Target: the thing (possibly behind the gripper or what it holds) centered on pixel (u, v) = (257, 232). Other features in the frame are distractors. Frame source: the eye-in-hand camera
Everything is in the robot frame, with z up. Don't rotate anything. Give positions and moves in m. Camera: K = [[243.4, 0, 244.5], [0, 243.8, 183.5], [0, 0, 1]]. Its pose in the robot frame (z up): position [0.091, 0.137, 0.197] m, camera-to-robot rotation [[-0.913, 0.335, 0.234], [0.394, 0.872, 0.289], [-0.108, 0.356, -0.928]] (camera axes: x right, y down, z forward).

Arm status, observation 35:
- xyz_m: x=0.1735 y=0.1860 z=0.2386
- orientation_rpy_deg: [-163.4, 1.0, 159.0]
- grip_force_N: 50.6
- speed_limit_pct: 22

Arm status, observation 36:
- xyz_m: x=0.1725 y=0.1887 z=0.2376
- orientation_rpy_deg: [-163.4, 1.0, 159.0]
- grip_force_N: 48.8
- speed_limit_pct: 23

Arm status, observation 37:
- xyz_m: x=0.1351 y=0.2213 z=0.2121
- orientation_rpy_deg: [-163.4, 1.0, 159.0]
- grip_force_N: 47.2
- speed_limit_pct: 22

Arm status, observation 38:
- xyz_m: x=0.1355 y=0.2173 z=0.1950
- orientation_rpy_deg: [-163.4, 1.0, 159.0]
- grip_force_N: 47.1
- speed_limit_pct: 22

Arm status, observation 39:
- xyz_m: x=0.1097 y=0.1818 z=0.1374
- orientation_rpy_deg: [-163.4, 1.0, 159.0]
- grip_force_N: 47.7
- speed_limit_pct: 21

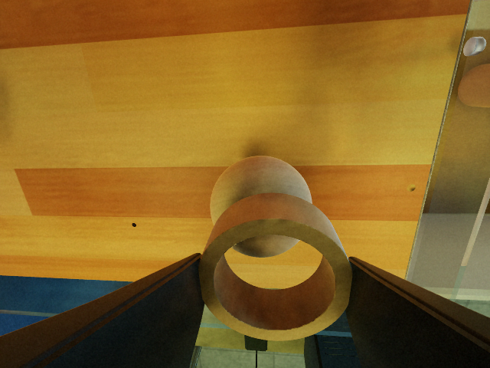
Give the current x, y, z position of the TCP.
x=0.1097 y=0.1818 z=0.1374
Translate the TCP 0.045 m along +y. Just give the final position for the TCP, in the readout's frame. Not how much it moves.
x=0.1097 y=0.2268 z=0.1374
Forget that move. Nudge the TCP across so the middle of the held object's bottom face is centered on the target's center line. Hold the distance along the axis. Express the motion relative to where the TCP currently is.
x=0.0029 y=-0.0061 z=0.0000
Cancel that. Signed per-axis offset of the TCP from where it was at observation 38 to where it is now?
x=-0.0258 y=-0.0355 z=-0.0576
